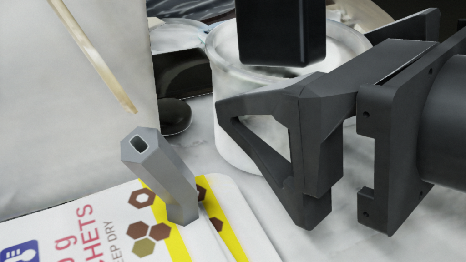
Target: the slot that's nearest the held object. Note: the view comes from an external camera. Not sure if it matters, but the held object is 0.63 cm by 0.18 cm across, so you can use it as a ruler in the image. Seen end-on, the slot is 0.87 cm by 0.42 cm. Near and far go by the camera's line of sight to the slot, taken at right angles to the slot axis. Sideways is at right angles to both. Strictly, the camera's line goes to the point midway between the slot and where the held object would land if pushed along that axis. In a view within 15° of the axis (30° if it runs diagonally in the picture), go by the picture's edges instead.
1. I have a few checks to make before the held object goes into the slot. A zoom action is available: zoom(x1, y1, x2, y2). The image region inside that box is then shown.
zoom(60, 50, 200, 190)
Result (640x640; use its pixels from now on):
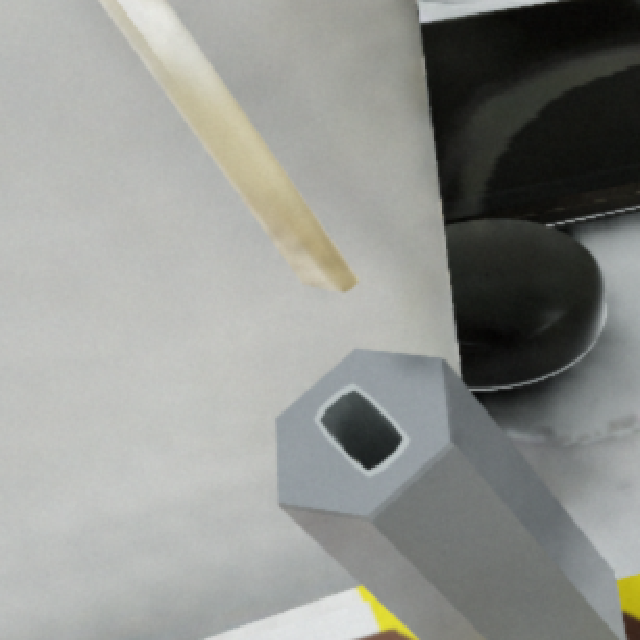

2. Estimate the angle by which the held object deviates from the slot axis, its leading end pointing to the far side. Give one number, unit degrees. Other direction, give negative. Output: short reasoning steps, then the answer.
If it were straight, the held object would be seen about 49° from end-on
It's seen about 63° from end-on
Its back end leans 63 - 49 = 14° to the far side, so its leading end points to the near side
Answer: -14

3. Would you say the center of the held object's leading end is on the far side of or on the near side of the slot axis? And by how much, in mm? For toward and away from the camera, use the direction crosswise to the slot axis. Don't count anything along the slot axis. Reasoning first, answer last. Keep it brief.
Leading end at (330, 280), slot at (360, 429)
Gap along the axis ≈ 12.7 mm
Pushed straight in, it lands at (405, 371)
Its miss has a component of 16.5 px to the far side
Scale that way ≈ 8.7 px/mm
Offset = 16.5 / 8.7 = 1.9 mm
Answer: Far side, 1.9 mm

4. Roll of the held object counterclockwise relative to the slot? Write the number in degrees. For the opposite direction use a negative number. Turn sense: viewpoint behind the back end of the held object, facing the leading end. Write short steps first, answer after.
Across its leading end, its midline runs from (322, 288) to (338, 273)
Matched to the slot, that would run from (320, 287) to (339, 273)
So it's rolled about 17° counterclockwise
Answer: 17

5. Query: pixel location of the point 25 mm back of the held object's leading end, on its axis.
(140, 11)

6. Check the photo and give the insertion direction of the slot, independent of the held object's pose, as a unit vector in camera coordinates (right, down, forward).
[0.29, 0.55, 0.78]

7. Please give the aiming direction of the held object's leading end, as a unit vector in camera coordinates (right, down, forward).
[0.37, 0.71, 0.60]

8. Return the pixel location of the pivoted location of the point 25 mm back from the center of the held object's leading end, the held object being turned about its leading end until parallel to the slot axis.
(144, 58)

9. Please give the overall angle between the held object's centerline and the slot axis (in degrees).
15°
